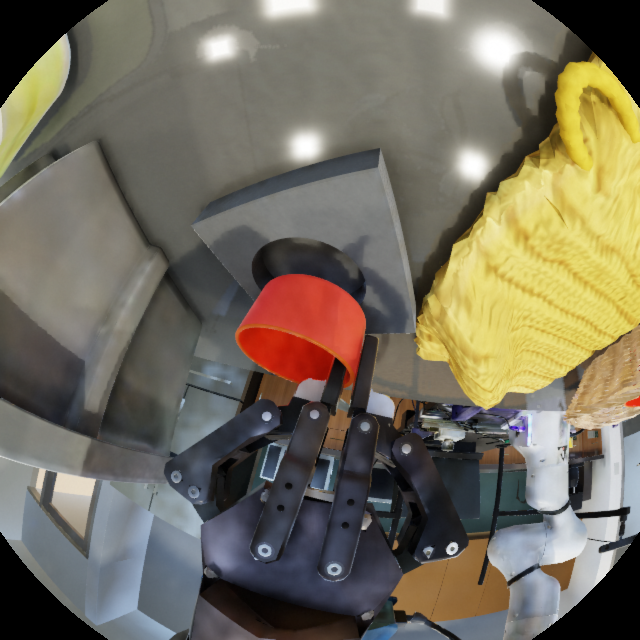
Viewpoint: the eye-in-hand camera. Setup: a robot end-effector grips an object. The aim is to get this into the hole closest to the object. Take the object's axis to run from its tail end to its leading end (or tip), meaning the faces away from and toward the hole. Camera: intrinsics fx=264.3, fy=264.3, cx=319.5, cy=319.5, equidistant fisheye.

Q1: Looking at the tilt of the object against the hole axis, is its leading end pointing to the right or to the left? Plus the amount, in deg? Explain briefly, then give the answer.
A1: Leading end at (313, 310)
30 mm back along its center line: (294, 358)
If it were straight, that would be at (300, 360)
The difference has a component of 6.2 px to the left
At about 2.03 px/mm, that's 6.2 / 2.03 = 3.1 mm
Its tail end leans asin(3.1 / 30) = 6° that way, so its leading end points to the right
=> right, 6°

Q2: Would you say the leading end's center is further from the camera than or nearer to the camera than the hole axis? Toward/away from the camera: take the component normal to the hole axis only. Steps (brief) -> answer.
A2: Leading end at (313, 310), hole at (306, 283)
Gap along the axis ≈ 10.0 mm
Pushed straight in, it lands at (317, 296)
Its miss has a component of 9.0 px further from the camera
Scale that way ≈ 1.09 px/mm
Offset = 9.0 / 1.09 = 8.3 mm
=> further

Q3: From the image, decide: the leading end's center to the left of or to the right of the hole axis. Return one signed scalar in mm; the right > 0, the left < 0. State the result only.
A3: 8.0
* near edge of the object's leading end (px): (325, 277)
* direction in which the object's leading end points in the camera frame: [0.31, -0.79, 0.52]
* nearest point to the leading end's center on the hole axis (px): (301, 298)
